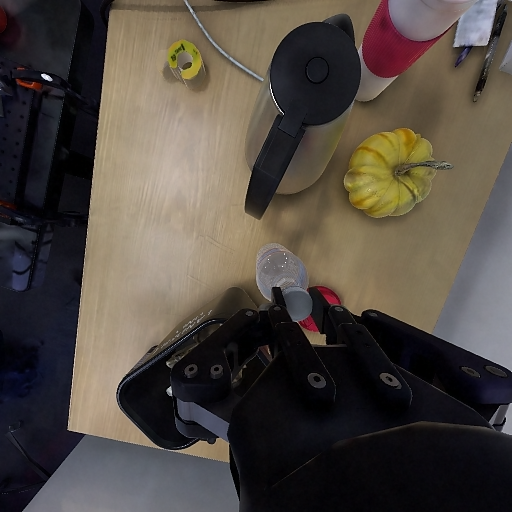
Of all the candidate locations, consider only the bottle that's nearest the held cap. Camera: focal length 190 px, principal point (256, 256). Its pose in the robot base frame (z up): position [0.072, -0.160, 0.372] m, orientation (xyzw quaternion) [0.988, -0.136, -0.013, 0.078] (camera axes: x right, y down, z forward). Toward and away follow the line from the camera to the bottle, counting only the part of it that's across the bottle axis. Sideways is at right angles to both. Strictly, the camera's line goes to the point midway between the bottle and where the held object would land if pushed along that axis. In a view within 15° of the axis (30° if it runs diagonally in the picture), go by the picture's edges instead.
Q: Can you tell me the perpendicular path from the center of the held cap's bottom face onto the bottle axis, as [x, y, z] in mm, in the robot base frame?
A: [-0.9, 1.6, 0.0]
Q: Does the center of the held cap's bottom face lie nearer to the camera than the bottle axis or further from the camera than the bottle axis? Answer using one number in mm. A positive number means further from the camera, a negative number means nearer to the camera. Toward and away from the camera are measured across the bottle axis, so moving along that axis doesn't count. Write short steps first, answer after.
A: Leading end at (293, 300), bottle at (288, 291)
Gap along the axis ≈ 21.4 mm
Pushed straight on, it lands at (289, 292)
Its miss has a component of 1.7 px further from the camera
Scale that way ≈ 0.96 px/mm
Offset = 1.7 / 0.96 = 1.8 mm
Answer: 1.8
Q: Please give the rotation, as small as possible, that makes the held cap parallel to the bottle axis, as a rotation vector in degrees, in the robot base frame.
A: [1, 0, 0]
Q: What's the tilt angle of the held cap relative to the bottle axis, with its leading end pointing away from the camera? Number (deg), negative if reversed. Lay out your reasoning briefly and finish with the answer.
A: If it were straight, the held cap would be seen about 25° from end-on
It's seen about 24° from end-on
Its back end leans 25 - 24 = 1° nearer to the camera, so its leading end points further from the camera
Answer: 1
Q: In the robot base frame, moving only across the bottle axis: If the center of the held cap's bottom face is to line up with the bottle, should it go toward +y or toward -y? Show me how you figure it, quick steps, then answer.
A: Move to the right ≈ -0.6 mm, along [0.98, 0.18, 0.00]
Move further from the camera ≈ -1.7 mm, along [0.18, -0.98, 0.00]
y: -0.6 × 0.18 + -1.7 × -0.98 = 1.6 mm
Answer: +y
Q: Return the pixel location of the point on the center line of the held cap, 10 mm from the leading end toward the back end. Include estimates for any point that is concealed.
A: (295, 305)
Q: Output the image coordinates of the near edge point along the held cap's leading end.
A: (286, 286)
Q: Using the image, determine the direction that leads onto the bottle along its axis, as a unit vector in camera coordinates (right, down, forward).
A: [0.01, -0.16, 0.99]
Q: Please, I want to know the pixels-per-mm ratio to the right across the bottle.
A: 1.0
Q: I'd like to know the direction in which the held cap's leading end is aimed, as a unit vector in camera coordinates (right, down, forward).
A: [0.01, -0.15, 0.99]
